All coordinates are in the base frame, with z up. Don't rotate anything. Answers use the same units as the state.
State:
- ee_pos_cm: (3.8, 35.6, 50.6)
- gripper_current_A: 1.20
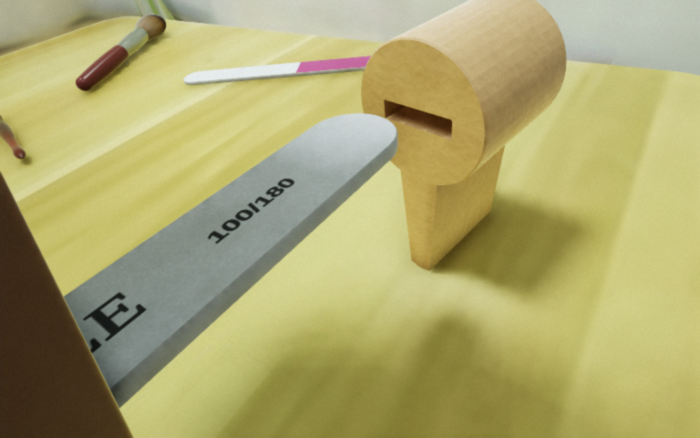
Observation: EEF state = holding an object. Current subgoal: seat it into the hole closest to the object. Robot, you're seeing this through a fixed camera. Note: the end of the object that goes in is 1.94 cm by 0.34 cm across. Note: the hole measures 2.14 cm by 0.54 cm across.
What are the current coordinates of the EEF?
(3.8, 35.6, 50.6)
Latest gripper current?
1.20 A
